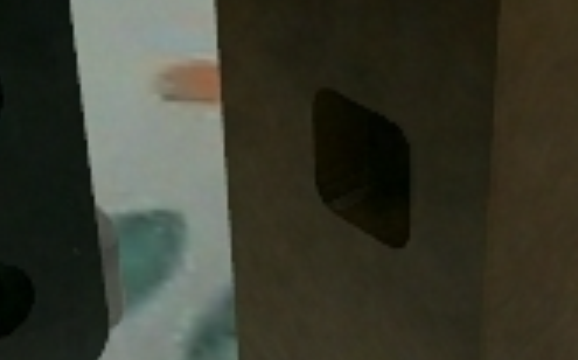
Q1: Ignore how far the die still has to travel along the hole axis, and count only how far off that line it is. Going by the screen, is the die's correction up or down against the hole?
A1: The correction is down on the screen.
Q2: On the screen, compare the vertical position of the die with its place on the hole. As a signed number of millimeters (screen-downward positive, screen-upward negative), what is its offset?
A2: -3.1 mm
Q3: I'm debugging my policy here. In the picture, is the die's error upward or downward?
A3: Upward
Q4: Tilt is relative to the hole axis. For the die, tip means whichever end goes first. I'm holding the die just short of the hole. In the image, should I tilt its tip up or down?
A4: Up
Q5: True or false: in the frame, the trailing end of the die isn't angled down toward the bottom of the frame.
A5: True
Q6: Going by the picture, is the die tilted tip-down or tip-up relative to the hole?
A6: tip-down
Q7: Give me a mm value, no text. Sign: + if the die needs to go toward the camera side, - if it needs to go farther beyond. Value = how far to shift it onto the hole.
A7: 5.2
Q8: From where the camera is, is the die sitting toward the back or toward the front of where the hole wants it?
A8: back
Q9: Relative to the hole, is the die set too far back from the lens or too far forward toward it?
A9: Too far back from the lens, 5.2 mm.
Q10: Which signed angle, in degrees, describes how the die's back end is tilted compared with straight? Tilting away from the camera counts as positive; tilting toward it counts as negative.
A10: +8°
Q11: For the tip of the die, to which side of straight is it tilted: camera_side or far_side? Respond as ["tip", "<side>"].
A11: ["tip", "camera_side"]
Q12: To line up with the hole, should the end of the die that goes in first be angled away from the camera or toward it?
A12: away
